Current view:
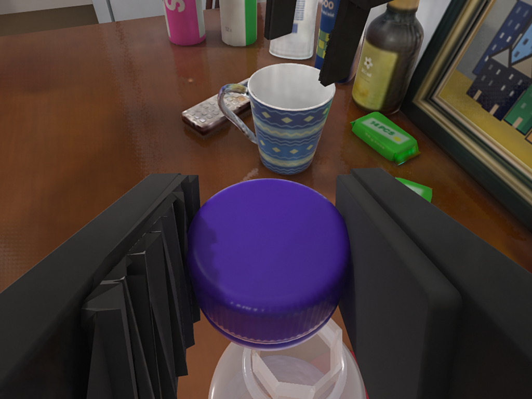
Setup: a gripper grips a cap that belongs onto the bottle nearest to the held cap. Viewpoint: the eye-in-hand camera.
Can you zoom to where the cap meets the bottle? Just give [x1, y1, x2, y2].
[120, 130, 380, 390]
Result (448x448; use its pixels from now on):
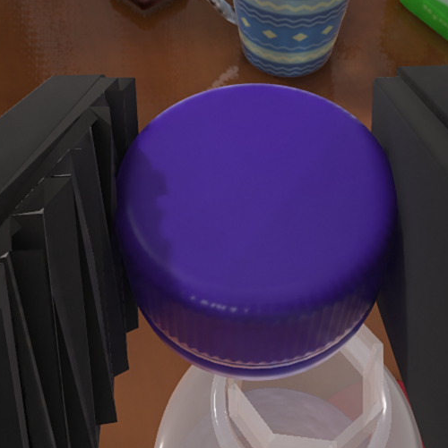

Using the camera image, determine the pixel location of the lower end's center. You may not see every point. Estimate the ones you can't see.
[255, 258]

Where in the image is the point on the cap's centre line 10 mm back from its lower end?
[255, 212]

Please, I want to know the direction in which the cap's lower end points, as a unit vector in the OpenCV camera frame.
[0.00, 0.67, 0.75]

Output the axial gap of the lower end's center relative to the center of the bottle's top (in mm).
28.1 mm

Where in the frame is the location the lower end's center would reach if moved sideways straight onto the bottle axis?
[326, 276]

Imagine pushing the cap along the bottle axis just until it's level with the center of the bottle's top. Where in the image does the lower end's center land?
[252, 350]

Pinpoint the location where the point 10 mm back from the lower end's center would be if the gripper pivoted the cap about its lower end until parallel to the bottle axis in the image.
[257, 212]

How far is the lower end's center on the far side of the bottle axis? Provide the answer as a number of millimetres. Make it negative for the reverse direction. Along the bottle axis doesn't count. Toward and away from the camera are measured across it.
1.1
